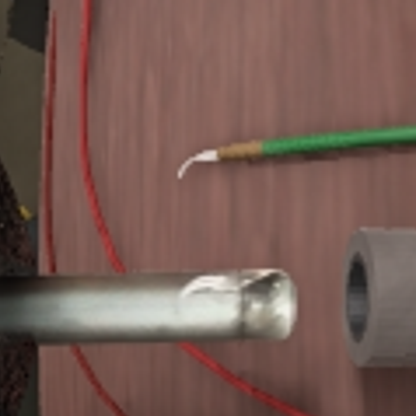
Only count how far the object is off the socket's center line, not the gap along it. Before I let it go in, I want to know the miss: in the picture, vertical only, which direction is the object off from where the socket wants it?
Down

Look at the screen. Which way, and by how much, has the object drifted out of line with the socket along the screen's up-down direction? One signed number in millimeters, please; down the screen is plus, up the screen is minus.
+2.1 mm

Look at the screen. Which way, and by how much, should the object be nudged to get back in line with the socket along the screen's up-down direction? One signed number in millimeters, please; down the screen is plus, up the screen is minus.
-2.1 mm
